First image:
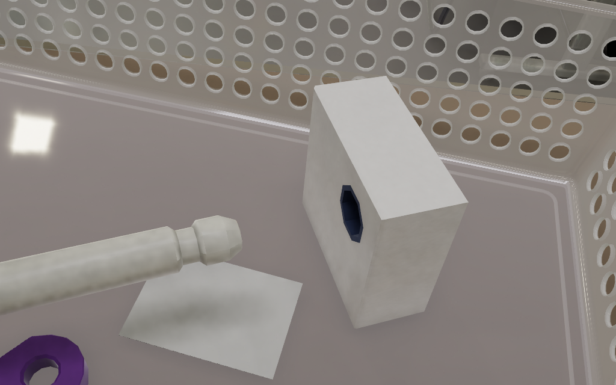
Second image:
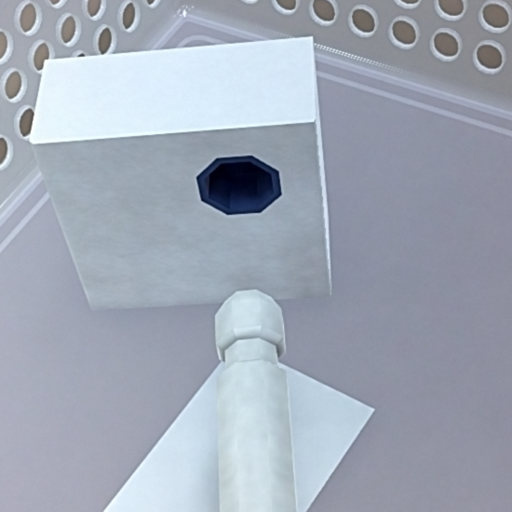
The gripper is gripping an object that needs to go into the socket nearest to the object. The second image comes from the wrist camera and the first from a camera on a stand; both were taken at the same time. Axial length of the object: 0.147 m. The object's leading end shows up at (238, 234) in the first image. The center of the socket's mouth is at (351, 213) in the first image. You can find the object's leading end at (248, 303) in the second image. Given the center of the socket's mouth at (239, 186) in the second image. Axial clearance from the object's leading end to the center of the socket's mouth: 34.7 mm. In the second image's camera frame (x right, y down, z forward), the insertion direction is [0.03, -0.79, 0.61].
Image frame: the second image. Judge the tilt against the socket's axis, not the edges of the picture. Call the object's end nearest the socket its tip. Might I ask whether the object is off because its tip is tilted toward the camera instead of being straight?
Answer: No
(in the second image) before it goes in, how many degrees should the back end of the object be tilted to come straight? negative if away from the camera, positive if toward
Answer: -1.9°
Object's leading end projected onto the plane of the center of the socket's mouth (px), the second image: (251, 168)
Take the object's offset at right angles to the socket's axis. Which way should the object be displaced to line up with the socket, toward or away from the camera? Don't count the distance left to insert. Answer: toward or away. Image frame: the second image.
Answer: away
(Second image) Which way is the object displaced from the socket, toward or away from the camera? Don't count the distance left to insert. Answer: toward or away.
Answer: toward
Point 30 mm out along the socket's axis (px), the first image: (252, 233)
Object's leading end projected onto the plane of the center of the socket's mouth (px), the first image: (356, 210)
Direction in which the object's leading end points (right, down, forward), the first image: [0.93, -0.20, 0.31]
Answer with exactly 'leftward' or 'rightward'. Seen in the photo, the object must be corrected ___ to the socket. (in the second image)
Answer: leftward
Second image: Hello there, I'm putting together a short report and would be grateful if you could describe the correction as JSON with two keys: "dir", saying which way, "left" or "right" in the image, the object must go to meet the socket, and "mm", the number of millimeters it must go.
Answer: {"dir": "left", "mm": 2}
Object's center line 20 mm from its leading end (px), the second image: (253, 392)
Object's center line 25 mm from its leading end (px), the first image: (144, 255)
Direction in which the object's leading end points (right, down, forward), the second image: [-0.02, -0.77, 0.64]
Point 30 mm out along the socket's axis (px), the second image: (236, 300)
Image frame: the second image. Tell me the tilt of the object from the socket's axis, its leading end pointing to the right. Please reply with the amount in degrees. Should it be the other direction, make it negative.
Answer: -2.9
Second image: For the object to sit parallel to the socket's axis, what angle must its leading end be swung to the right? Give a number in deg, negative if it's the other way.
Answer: 2.9
